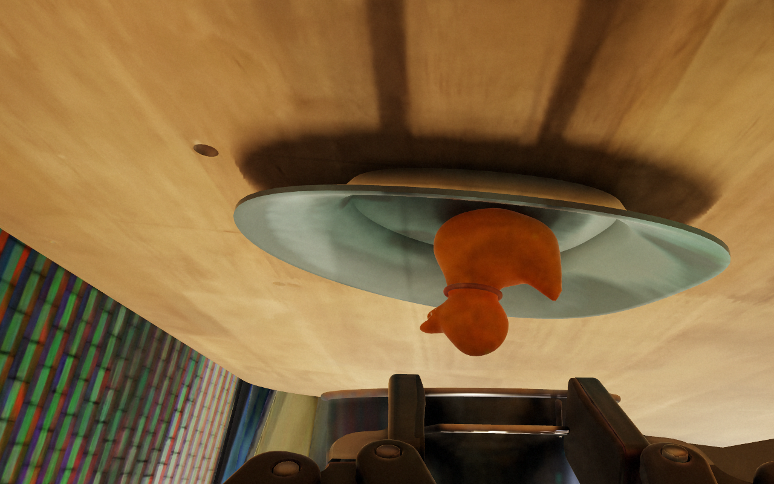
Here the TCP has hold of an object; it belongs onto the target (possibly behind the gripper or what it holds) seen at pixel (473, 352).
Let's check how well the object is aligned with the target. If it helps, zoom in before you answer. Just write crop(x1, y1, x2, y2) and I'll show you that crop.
crop(270, 64, 690, 484)
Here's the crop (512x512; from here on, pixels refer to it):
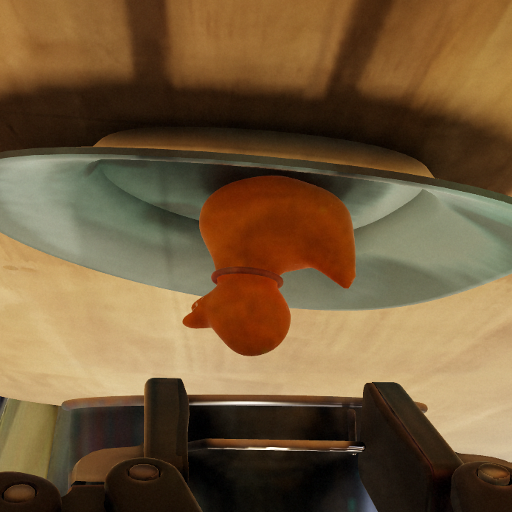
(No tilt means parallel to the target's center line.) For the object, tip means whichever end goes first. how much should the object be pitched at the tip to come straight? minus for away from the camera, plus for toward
-6°
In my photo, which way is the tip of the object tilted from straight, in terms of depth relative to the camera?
Toward the camera
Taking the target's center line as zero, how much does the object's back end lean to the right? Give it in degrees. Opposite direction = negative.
6
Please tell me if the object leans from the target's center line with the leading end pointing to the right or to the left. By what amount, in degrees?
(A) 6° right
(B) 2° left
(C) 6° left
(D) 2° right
C
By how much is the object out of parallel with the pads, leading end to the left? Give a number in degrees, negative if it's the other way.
0
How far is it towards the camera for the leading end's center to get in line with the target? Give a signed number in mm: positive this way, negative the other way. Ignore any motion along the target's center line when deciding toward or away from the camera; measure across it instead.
-15.6
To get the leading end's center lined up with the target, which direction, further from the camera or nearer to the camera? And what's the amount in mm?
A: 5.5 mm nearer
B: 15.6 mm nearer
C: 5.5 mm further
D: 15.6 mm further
D
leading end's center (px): (239, 403)
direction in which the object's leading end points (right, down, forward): [0.01, -0.96, 0.28]
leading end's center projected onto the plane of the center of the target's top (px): (245, 338)
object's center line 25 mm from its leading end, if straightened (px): (231, 501)
